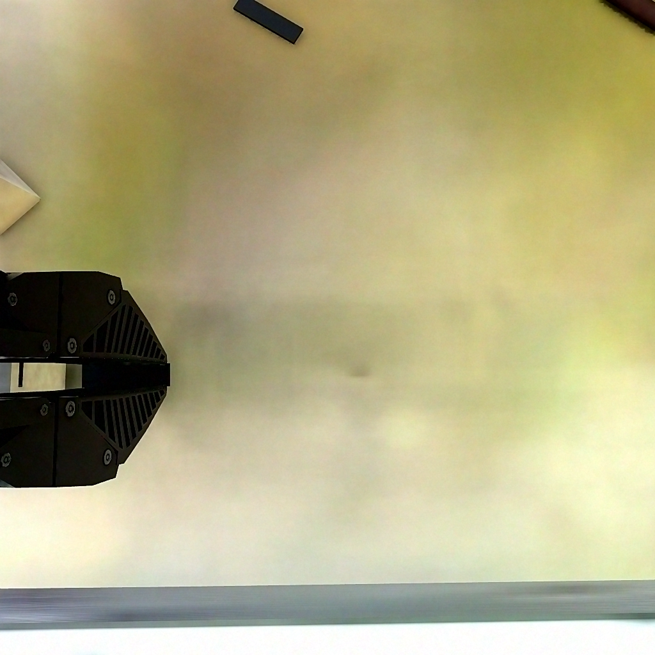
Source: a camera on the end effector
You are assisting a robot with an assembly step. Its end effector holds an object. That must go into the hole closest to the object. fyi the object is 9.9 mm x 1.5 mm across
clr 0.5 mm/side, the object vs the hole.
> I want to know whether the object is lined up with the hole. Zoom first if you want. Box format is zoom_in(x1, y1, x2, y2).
zoom_in(0, 280, 210, 490)
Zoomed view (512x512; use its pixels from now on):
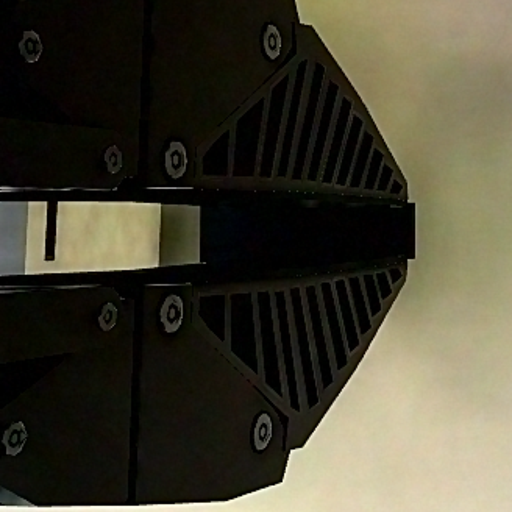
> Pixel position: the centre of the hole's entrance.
(51, 224)
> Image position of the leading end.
(201, 234)
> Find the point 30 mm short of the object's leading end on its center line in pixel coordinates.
(369, 231)
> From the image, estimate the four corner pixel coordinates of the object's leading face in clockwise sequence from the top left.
(199, 206), (204, 206), (203, 261), (199, 262)
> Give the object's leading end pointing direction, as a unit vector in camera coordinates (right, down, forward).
[-1.00, 0.02, 0.03]
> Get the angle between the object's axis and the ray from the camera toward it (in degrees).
61°
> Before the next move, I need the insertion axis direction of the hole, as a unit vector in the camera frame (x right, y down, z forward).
[-1.00, 0.00, -0.03]
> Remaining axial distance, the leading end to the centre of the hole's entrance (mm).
23.9 mm
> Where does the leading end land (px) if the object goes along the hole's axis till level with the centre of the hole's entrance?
(64, 234)
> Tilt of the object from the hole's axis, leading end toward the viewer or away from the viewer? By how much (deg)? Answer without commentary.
away, 3°
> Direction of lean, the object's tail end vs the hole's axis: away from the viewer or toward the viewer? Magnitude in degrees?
toward, 3°
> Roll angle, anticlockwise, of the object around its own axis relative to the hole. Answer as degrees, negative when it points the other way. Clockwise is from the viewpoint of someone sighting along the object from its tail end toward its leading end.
1
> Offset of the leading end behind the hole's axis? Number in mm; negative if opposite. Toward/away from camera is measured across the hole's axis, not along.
3.8
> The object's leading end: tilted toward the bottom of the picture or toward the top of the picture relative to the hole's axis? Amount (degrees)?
down, 1°
